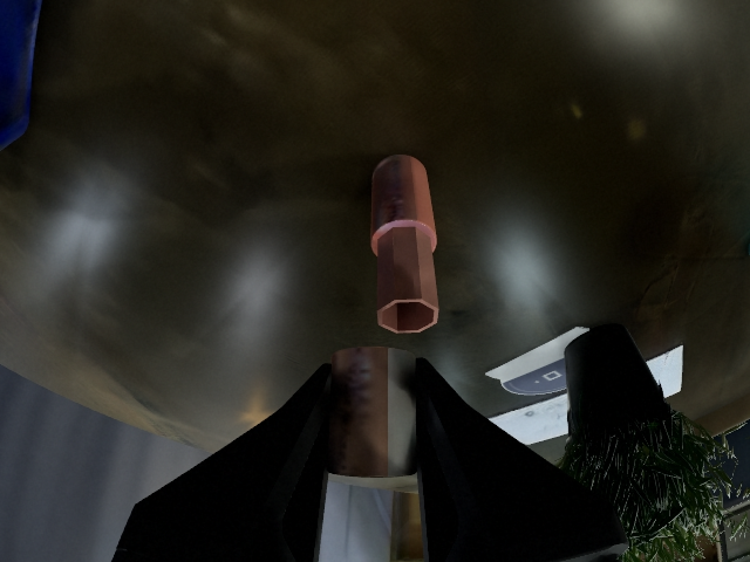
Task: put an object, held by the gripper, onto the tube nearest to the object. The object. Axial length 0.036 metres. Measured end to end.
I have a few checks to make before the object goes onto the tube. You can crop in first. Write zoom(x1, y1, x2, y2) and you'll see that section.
zoom(240, 230, 510, 500)
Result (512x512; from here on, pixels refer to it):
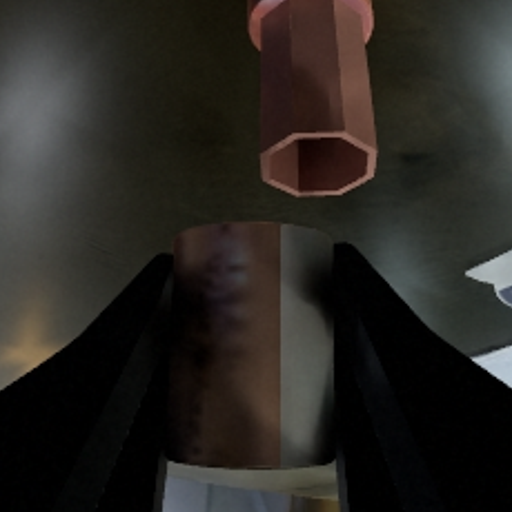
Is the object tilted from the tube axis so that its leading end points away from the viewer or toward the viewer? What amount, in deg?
14.5° toward
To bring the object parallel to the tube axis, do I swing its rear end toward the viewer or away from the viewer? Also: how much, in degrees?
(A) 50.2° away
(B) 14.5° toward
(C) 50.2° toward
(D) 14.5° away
B
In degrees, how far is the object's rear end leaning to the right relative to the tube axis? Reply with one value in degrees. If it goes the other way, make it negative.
-0.9
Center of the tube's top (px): [318, 166]
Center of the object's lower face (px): [253, 240]
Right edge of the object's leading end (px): [334, 240]
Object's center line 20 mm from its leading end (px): [251, 363]
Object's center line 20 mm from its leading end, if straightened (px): [252, 357]
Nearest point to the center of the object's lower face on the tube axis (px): [321, 233]
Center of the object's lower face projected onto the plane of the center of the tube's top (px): [254, 174]
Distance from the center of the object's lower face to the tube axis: 11.1 mm
